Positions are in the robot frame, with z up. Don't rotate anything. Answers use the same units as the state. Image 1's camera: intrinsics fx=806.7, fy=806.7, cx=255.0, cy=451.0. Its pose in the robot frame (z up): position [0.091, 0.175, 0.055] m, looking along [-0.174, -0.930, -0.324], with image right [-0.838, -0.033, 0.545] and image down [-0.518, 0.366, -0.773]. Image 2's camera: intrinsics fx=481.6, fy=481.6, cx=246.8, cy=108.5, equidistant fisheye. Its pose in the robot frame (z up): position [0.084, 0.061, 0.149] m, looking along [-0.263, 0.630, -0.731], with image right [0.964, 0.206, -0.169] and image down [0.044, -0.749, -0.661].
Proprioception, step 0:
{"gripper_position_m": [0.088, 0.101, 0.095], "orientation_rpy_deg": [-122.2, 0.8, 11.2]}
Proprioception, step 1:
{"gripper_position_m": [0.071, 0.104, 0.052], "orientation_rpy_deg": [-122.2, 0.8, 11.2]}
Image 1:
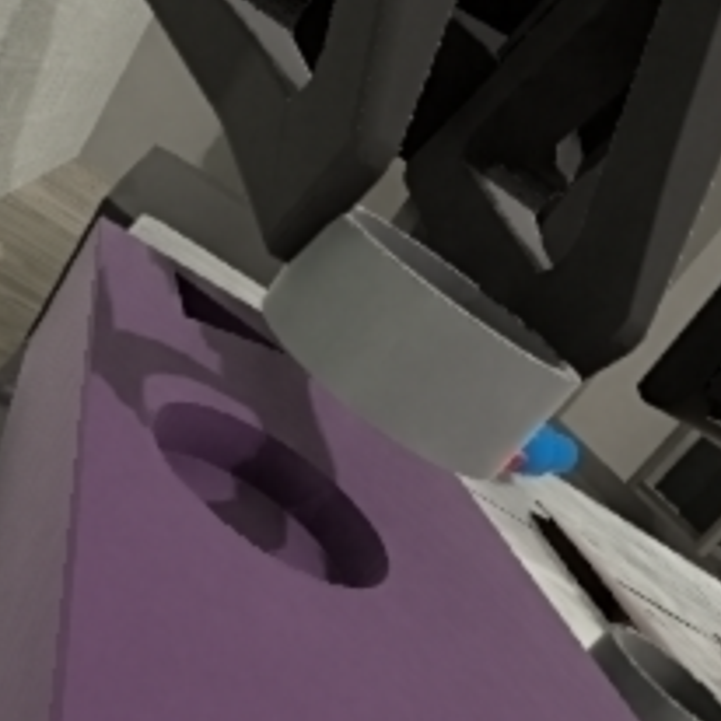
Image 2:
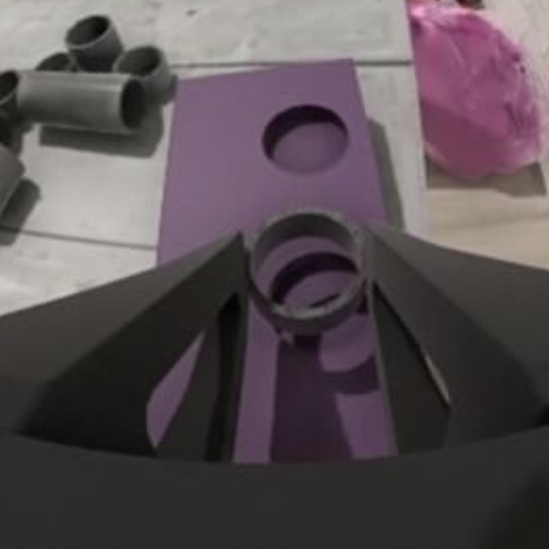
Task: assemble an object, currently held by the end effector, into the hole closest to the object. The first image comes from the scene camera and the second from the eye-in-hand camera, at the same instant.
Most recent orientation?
[-122.2, 0.8, 11.2]
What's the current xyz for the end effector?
[0.071, 0.104, 0.052]
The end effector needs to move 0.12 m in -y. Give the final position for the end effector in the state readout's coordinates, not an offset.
[0.071, -0.016, 0.052]
